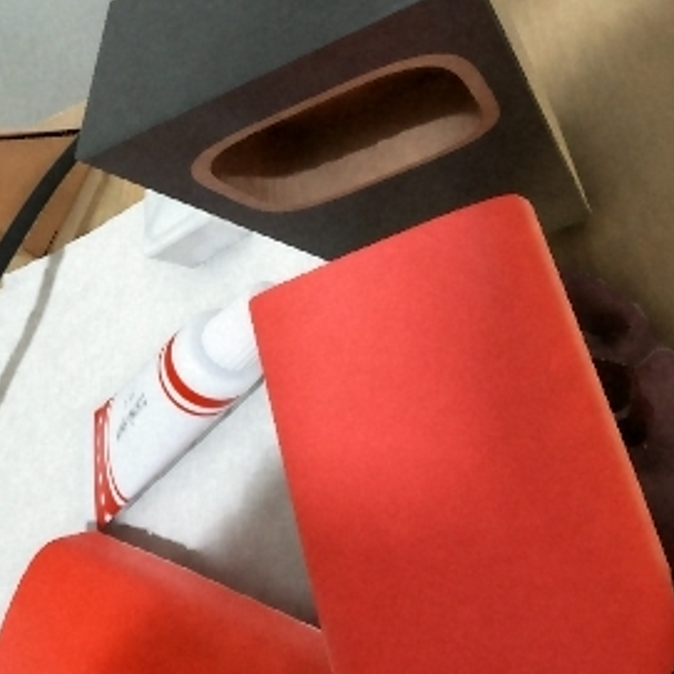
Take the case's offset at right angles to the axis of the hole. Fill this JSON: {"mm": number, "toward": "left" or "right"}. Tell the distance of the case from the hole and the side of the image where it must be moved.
{"mm": 4.3, "toward": "left"}
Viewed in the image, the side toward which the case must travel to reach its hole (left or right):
Left
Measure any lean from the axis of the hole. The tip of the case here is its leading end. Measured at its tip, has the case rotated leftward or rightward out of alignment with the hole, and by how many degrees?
Leftward, 9°
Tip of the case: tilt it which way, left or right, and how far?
9° to the right
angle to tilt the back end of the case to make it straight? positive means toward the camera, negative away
+13°
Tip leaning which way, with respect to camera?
Toward the camera.
